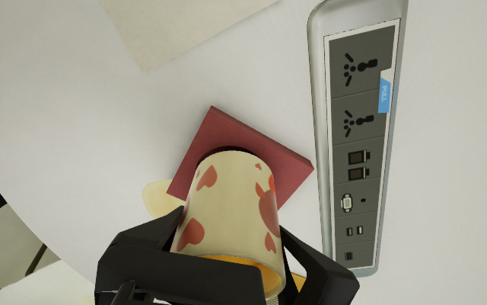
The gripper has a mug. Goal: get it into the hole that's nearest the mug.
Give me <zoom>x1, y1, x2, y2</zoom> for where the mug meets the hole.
<zoom>130, 100, 330, 300</zoom>
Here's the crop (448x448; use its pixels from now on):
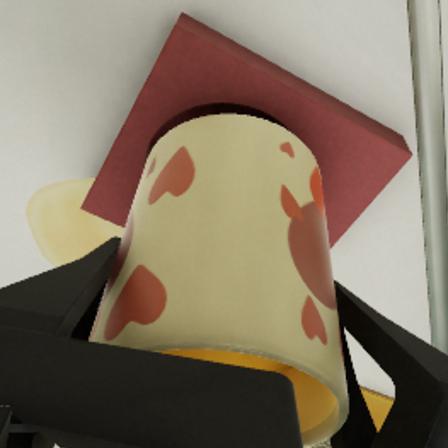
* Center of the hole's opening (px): (225, 176)
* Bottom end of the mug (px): (233, 179)
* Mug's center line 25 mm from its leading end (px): (229, 222)
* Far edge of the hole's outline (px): (219, 239)
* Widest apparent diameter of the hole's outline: 165 px
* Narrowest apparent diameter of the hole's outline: 136 px
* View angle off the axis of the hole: 35°
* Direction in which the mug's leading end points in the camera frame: [0.03, -0.62, 0.79]
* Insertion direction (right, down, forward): [0.02, -0.47, 0.88]
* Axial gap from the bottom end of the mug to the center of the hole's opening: 13 mm
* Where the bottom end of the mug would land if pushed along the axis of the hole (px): (234, 163)
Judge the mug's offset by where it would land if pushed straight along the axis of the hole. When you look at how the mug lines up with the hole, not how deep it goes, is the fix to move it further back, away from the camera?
Yes
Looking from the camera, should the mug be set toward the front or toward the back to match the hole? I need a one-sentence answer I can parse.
It should be set toward the back.
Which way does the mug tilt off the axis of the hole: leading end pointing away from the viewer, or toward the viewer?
Toward
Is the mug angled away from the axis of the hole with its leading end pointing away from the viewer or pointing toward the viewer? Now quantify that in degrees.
10° toward
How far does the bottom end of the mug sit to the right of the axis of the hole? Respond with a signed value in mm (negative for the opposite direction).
4
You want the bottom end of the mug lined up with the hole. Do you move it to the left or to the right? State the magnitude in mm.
4 mm left
